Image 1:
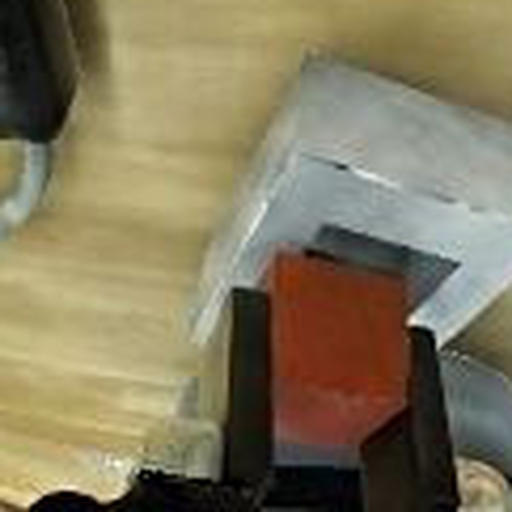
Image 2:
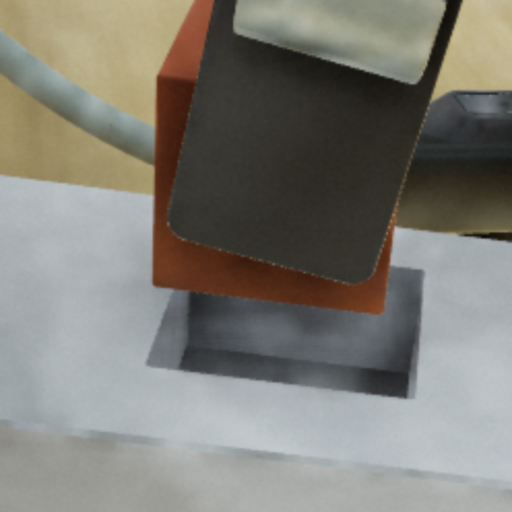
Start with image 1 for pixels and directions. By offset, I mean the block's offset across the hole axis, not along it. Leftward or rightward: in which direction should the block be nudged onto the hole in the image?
Rightward
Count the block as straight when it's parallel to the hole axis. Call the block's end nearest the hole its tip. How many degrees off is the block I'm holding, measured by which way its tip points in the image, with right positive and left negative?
-2°
